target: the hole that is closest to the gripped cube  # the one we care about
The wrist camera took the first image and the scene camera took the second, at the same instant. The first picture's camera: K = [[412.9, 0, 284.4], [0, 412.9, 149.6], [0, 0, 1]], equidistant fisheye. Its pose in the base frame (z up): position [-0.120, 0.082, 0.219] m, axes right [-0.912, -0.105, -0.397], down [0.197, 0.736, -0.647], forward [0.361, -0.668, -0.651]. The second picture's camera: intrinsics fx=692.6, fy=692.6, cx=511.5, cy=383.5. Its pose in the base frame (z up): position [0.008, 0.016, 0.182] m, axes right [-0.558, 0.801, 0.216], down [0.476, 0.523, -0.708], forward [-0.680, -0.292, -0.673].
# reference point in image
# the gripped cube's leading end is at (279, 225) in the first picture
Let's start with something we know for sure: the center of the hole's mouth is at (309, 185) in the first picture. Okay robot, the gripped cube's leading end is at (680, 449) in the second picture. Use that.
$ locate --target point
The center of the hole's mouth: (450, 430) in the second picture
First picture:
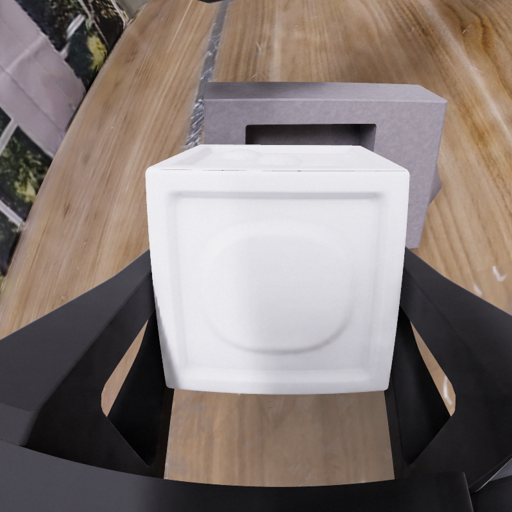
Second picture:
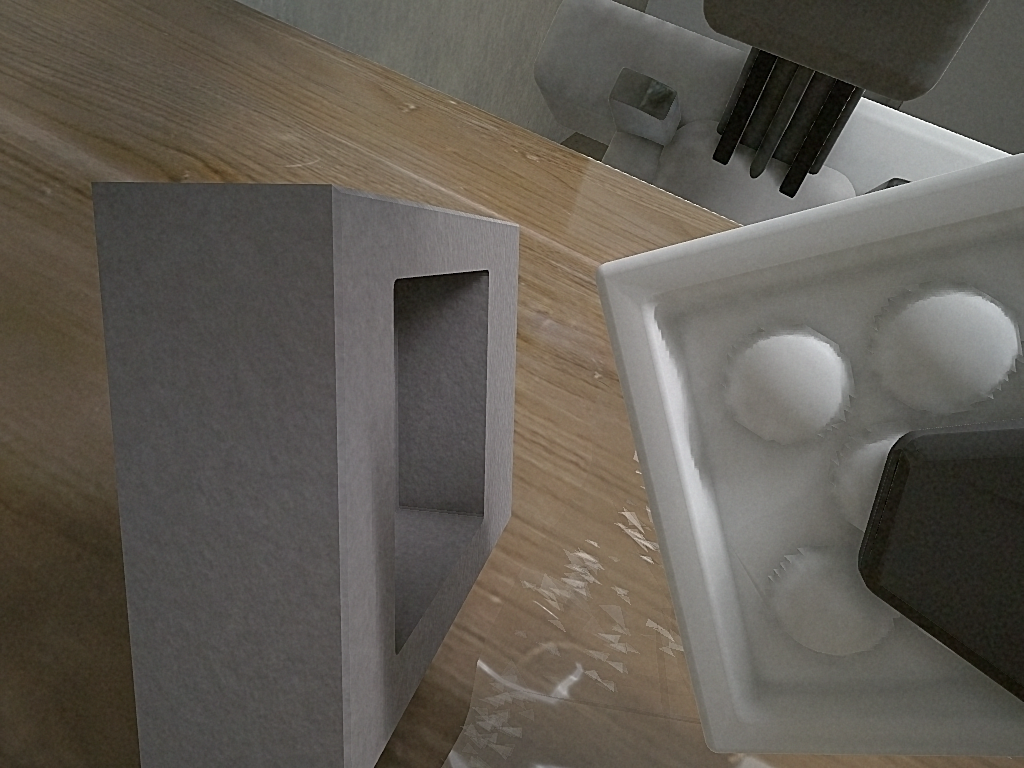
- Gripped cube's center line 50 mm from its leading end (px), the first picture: (276, 290)
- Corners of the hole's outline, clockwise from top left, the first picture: (245, 124), (376, 123), (361, 234), (245, 241)
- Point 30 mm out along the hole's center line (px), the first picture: (325, 222)
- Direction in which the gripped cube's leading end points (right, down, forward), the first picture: [0.00, -0.10, 0.99]
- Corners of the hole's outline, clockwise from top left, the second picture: (393, 279), (489, 269), (483, 520), (395, 658)
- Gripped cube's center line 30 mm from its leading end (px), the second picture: (928, 411)
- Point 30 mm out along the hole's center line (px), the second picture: (624, 444)
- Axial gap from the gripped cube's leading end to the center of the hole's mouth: 38.0 mm
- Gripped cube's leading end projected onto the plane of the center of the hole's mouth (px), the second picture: (416, 428)
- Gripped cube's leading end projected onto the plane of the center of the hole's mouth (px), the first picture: (267, 175)
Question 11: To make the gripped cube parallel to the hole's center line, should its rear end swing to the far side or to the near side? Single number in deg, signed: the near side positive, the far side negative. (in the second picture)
-13
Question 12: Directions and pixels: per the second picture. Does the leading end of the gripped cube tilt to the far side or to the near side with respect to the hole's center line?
Far side
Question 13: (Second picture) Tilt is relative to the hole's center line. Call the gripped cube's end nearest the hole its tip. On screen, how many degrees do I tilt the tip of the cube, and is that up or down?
13°, up
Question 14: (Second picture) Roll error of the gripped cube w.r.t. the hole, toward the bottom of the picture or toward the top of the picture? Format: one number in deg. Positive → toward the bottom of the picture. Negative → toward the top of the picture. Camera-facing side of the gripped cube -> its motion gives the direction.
1
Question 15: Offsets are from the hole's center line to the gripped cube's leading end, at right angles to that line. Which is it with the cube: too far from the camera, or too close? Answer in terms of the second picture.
Too close to the camera, 18.6 mm.
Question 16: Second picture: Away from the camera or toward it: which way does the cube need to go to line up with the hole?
away
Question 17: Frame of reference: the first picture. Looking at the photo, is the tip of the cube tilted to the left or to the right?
To the right.
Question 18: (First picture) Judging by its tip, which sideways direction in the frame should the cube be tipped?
Left
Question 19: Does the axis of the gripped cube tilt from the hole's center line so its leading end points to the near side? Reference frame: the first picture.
No
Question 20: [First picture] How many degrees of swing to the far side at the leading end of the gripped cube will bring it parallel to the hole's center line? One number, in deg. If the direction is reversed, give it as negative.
-18
